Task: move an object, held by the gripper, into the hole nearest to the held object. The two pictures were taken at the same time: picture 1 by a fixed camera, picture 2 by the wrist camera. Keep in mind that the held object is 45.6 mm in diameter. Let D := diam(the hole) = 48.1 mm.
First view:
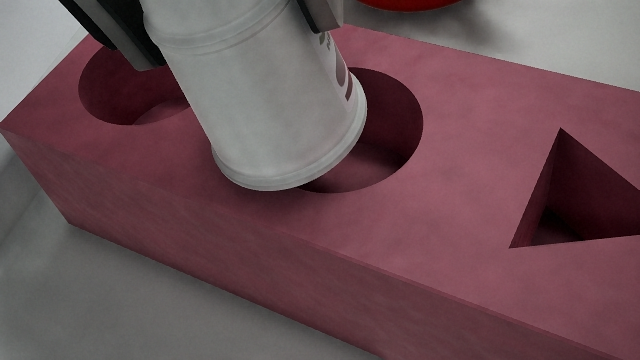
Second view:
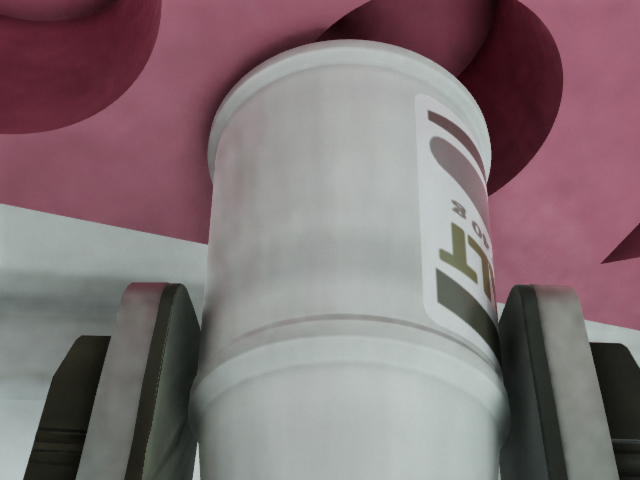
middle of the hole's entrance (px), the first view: x=338, y=125
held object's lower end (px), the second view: x=348, y=161
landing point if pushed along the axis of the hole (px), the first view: x=292, y=136
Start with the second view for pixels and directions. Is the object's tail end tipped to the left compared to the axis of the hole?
yes
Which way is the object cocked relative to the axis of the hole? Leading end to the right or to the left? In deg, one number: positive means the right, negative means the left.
10
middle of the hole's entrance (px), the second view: x=421, y=120
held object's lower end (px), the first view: x=289, y=125
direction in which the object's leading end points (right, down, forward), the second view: [0.04, -0.72, 0.69]
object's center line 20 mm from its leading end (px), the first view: x=262, y=75
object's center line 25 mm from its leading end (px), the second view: x=345, y=276
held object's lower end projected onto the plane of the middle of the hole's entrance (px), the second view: x=343, y=143
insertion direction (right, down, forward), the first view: [0.14, 0.61, 0.78]
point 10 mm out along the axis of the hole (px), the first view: x=333, y=101
